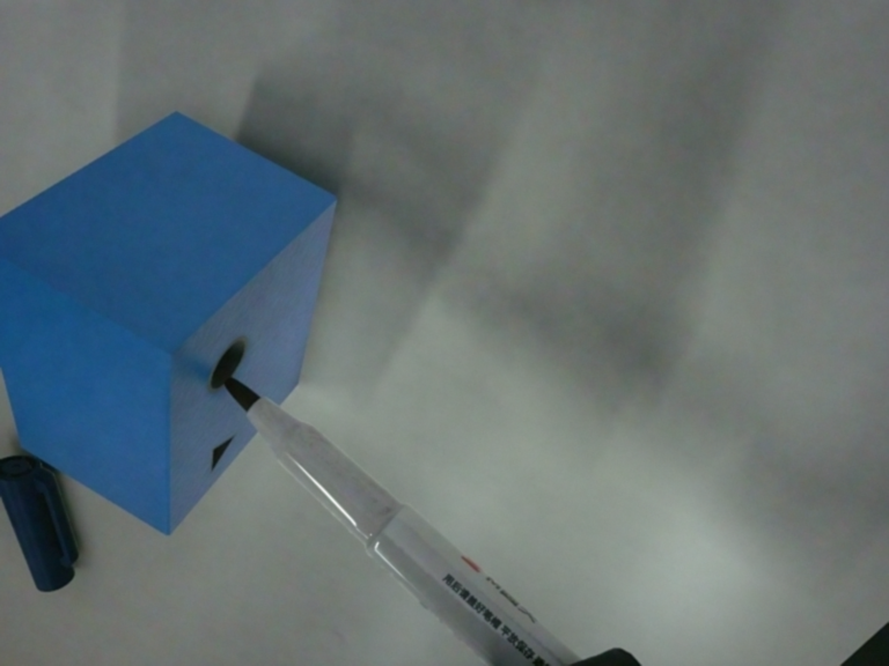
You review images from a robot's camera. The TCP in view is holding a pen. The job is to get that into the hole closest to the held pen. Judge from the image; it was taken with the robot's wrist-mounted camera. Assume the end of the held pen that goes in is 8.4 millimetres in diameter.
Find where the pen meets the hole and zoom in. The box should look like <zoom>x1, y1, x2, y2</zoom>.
<zoom>190, 270, 430, 510</zoom>
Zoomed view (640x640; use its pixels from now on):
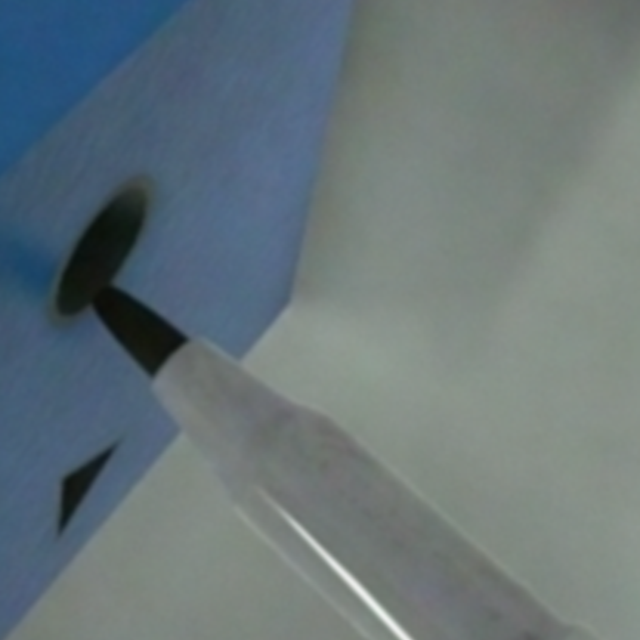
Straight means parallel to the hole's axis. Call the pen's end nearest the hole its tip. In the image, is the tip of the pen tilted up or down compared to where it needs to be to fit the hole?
up
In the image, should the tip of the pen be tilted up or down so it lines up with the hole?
down
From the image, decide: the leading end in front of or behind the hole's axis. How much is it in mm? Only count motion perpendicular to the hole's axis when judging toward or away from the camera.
behind, 2.7 mm
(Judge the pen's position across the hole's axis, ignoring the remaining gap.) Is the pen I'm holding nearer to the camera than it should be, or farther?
It's farther than it should be.
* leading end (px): [97, 291]
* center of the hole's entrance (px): [102, 251]
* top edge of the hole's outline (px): [142, 188]
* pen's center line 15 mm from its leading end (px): [271, 451]
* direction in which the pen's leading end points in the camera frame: [-0.75, -0.64, 0.14]
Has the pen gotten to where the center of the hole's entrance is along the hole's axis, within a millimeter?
yes
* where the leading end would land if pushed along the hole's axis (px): [95, 290]
